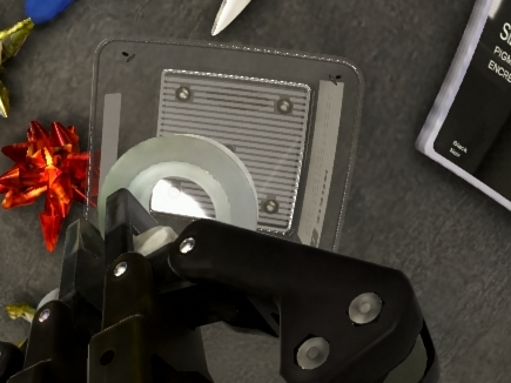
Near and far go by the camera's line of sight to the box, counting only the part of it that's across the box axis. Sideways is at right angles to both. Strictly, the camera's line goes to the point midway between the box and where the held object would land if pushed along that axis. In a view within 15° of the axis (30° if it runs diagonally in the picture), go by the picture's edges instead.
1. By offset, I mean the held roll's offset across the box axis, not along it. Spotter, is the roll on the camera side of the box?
No

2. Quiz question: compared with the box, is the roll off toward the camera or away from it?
Away from it

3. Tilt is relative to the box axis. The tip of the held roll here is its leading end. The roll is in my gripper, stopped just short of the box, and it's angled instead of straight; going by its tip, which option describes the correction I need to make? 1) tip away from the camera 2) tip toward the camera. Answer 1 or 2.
2

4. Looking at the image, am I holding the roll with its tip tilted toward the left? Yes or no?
No

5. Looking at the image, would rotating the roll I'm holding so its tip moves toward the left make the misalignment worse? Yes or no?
No

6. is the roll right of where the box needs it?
no
